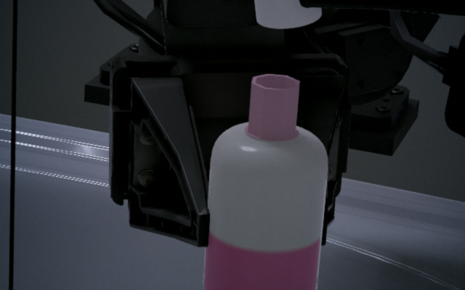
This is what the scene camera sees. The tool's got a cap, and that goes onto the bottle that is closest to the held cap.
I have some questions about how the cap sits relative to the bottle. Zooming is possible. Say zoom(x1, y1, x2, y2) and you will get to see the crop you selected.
zoom(210, 0, 370, 160)
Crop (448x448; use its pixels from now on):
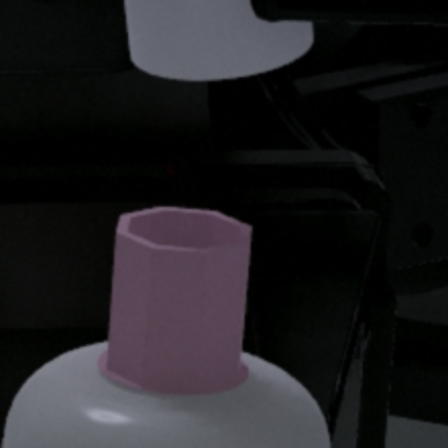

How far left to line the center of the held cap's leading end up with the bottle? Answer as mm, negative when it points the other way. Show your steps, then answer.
Leading end at (221, 46), bottle at (185, 229)
Gap along the axis ≈ 24.3 mm
Pushed straight on, it lands at (206, 224)
Its miss has a component of 20.9 px right
Scale that way ≈ 7.66 px/mm
Offset = 20.9 / 7.66 = 2.7 mm
Final answer: 2.7

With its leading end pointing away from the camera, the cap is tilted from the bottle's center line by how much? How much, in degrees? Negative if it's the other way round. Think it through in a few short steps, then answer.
If it were straight, the cap would be seen about 74° from end-on
It's seen about 69° from end-on
Its back end leans 74 - 69 = 5° toward the camera, so its leading end points away from the camera
Final answer: 5

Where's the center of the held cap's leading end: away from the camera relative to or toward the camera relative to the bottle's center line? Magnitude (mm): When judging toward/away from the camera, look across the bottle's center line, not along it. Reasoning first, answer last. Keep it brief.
Leading end at (221, 46), bottle at (185, 229)
Gap along the axis ≈ 24.3 mm
Pushed straight on, it lands at (206, 224)
Its miss has a component of 6.7 px away from the camera
Scale that way ≈ 2.44 px/mm
Offset = 6.7 / 2.44 = 2.7 mm
Final answer: 2.7 mm away

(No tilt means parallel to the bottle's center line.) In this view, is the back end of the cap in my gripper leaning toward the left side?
Yes

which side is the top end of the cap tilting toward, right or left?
left
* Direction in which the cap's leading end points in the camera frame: [0.11, 0.90, 0.42]
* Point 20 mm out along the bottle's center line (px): (197, 82)
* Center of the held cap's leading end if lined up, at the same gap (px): (200, 50)
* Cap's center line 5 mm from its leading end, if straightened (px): (225, 9)
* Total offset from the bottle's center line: 3.9 mm
